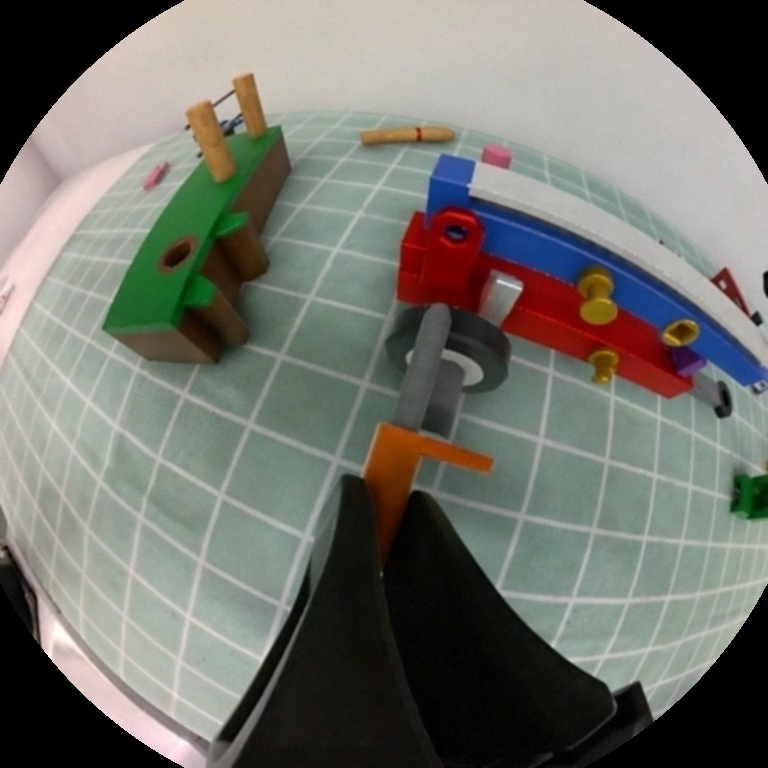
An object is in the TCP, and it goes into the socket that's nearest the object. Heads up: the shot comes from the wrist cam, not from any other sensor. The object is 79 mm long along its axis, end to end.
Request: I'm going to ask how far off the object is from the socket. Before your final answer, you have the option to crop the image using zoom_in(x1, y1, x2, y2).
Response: zoom_in(290, 200, 550, 460)
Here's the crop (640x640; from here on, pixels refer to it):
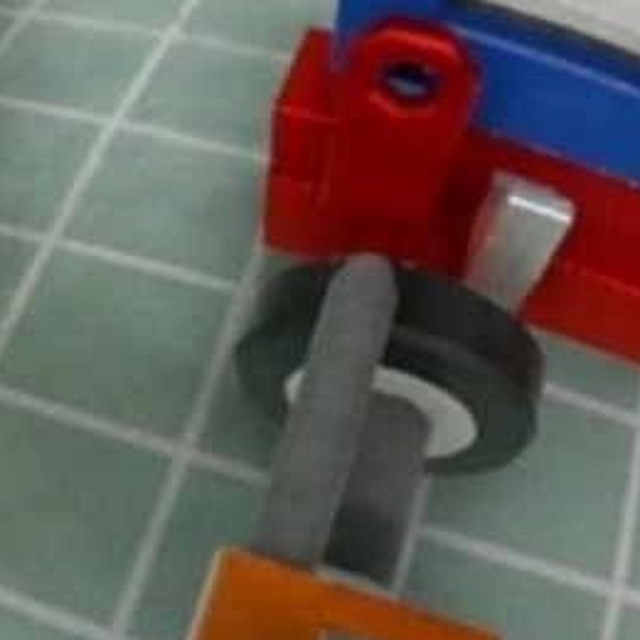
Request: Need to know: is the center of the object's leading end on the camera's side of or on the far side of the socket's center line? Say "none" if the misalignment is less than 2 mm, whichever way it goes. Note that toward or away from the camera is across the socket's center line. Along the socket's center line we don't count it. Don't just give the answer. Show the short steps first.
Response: Leading end at (372, 262), socket at (405, 90)
Gap along the axis ≈ 29.2 mm
Pushed straight in, it lands at (413, 105)
Its miss has a component of 13.3 px away from the camera
Scale that way ≈ 5.12 px/mm
Offset = 13.3 / 5.12 = 2.6 mm
=> Far side
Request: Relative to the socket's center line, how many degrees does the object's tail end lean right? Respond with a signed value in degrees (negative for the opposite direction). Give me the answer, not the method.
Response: -1
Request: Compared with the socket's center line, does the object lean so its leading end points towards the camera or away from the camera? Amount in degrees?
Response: Towards, 9 degrees
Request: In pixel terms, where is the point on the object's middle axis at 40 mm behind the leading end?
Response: (272, 589)
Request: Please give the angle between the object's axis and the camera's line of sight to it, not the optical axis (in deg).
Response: 63 degrees
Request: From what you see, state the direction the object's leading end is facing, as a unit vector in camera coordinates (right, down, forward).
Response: [0.31, -0.94, 0.16]
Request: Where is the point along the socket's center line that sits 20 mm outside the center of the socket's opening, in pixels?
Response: (378, 190)
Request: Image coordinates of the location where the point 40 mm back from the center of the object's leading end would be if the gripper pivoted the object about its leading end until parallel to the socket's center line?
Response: (278, 586)
